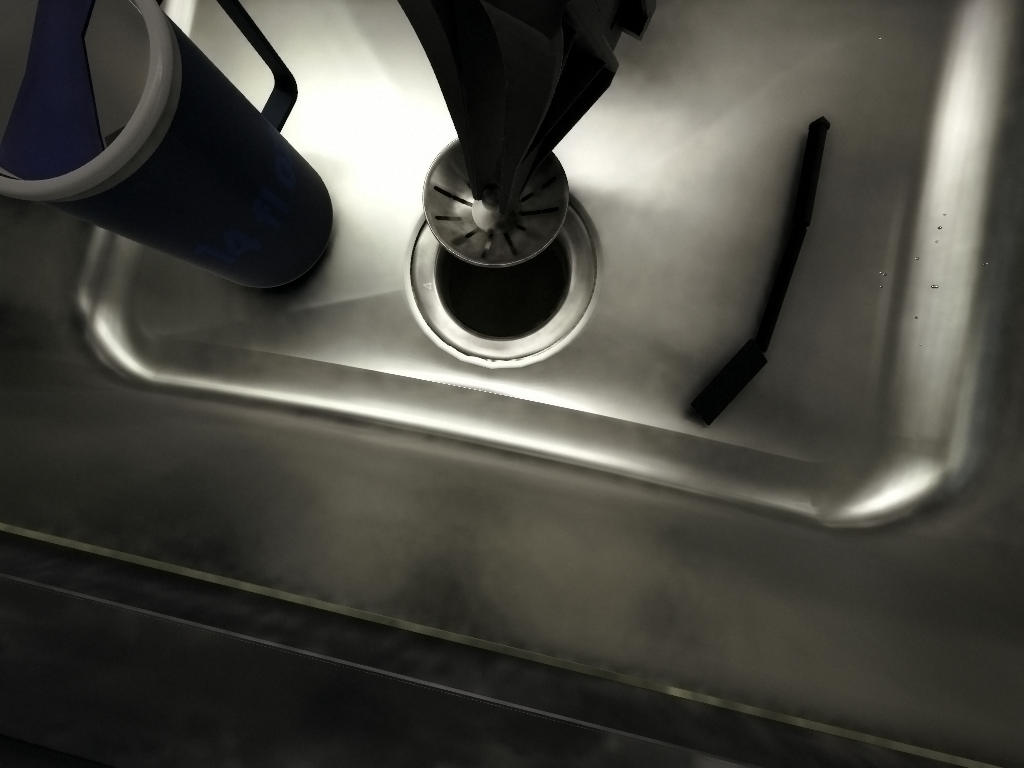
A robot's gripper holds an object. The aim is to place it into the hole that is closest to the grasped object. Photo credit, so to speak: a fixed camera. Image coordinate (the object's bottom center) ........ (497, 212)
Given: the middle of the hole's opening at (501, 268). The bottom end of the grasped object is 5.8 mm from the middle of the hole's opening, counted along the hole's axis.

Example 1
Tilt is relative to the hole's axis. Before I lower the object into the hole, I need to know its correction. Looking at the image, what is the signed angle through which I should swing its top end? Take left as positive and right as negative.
4°

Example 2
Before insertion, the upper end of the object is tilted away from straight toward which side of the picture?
Right

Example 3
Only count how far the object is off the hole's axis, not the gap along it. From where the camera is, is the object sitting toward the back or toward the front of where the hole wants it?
back

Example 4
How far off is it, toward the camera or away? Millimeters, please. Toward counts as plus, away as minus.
-31.8 mm

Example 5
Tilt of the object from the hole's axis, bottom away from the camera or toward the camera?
toward

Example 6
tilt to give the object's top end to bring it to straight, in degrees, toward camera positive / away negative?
+3°

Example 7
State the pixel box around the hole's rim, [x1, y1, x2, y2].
[407, 173, 599, 363]

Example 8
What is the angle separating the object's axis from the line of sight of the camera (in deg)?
32°

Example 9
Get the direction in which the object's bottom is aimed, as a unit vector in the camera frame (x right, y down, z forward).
[0.02, 0.10, 1.00]

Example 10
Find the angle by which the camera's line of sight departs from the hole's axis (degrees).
21°

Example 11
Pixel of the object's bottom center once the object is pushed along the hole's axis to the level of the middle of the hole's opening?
(498, 217)

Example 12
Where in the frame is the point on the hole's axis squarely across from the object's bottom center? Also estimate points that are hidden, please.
(500, 264)

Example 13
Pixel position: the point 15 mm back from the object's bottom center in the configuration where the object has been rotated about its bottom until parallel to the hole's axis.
(494, 198)
